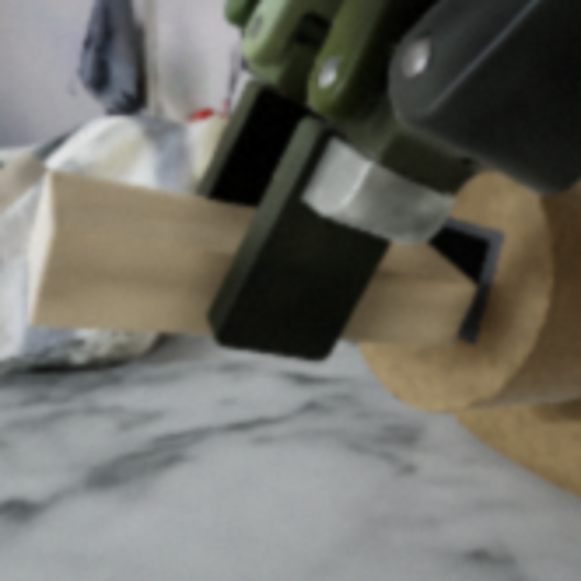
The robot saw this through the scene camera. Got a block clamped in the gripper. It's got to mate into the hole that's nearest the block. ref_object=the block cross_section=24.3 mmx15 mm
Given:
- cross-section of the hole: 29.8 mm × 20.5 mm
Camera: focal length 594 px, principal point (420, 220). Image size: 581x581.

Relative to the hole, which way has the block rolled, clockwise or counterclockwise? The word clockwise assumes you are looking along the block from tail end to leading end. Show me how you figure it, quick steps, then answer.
Across its leading end, its midline runs from (424, 317) to (448, 259)
Matched to the hole, that would run from (428, 320) to (444, 256)
So it's rolled about 13° clockwise
=> clockwise
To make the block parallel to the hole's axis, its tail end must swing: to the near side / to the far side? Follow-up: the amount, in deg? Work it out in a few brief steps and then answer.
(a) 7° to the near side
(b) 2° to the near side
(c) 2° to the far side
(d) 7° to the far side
If it were straight, the block would be seen about 44° from end-on
It's seen about 51° from end-on
Its tail end leans 51 - 44 = 7° to the far side, so its leading end points to the near side
=> a
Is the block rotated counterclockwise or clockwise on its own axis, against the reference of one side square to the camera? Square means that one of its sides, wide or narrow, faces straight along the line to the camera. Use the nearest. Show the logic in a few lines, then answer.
Across its leading end, its midline runs from (424, 317) to (448, 259)
Square to the camera, that would run from (432, 322) to (440, 255)
So it's rolled about 25° clockwise
=> clockwise
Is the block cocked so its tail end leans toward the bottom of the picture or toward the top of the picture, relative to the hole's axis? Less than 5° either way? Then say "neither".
neither
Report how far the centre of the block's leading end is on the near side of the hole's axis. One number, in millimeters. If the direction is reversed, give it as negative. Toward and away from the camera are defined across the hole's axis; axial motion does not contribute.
5.3
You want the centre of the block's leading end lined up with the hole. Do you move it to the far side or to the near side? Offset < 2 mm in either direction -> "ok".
far side
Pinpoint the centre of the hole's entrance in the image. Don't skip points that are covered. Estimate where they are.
(432, 267)
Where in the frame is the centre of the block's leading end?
(436, 288)
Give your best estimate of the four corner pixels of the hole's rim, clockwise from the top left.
(402, 213), (490, 240), (466, 330), (382, 290)
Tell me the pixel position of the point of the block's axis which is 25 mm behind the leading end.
(340, 277)
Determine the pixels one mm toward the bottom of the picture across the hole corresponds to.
4.2
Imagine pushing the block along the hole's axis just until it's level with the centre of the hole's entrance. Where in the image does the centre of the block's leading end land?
(446, 290)
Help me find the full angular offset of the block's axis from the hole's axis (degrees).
7
